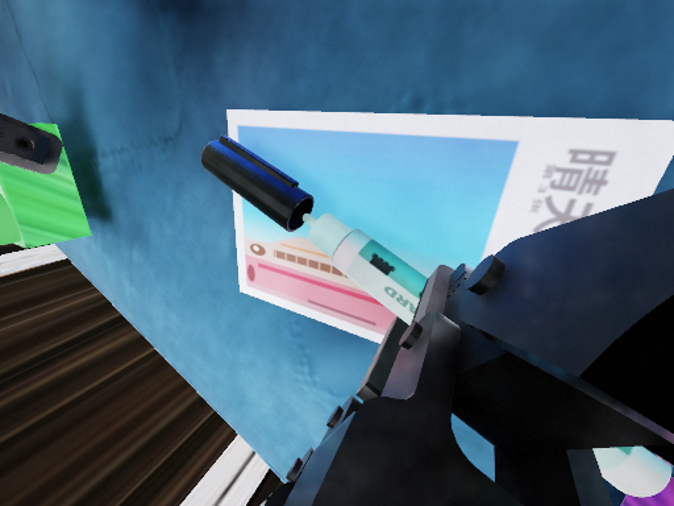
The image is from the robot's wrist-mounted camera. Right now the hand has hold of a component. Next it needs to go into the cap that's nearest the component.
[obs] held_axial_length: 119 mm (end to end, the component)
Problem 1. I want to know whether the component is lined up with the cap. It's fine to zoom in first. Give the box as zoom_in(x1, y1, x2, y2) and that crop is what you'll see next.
zoom_in(260, 160, 400, 300)
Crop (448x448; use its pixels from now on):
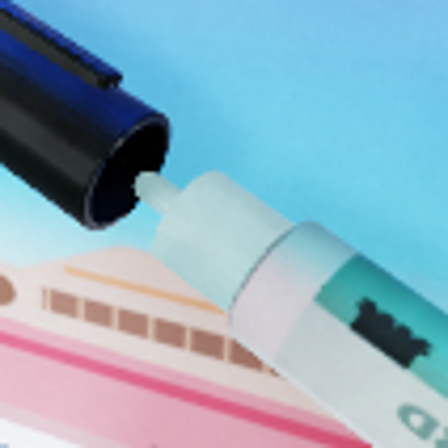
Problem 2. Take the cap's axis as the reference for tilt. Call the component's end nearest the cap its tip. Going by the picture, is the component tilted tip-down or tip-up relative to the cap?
tip-up
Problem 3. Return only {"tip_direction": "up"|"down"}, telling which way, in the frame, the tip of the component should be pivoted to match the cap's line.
{"tip_direction": "down"}
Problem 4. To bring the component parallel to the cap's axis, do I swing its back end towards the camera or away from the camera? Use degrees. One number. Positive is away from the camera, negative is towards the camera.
2
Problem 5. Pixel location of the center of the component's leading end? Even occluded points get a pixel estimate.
(138,178)
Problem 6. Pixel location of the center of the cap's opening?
(129,174)
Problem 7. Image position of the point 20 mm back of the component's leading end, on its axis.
(271,276)
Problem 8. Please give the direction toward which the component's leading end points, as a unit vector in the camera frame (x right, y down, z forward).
[-0.77, -0.59, 0.25]
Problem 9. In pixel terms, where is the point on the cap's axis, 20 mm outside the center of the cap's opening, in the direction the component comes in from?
(267,268)
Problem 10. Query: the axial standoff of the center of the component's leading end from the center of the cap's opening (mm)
1
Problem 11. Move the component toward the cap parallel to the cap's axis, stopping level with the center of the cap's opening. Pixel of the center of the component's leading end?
(131,173)
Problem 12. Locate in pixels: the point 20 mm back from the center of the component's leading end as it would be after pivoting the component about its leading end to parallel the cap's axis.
(277,271)
